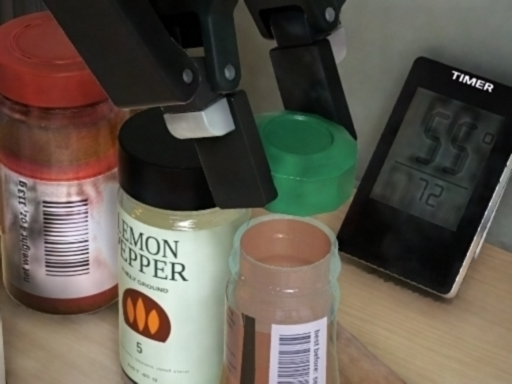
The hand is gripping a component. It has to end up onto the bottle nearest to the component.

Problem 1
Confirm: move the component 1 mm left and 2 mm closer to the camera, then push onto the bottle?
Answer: No. That move goes the wrong way. Tilt the component's top 5 degrees left and 2 degrees farther from the camera, pivoting on its lower end. Shift the component 1 mm left and 2 mm farther from the camera. Then slide it straight on.
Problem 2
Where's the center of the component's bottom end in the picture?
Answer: [291, 179]
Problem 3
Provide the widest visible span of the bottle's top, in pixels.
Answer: 104
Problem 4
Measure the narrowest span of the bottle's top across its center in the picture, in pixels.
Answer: 57
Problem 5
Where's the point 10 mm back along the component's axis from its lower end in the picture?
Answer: [295, 154]
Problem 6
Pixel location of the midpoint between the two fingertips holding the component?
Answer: [290, 179]
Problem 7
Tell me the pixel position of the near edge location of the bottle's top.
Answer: [284, 271]
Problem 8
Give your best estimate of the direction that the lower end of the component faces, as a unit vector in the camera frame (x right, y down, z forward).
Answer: [-0.11, 0.82, 0.56]
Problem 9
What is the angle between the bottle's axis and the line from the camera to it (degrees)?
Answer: 56
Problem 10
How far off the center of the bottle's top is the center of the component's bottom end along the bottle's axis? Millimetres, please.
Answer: 25 mm
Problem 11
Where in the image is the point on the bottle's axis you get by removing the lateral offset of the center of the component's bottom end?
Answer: [288, 176]
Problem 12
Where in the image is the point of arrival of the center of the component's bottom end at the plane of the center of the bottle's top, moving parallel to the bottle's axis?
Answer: [288, 244]
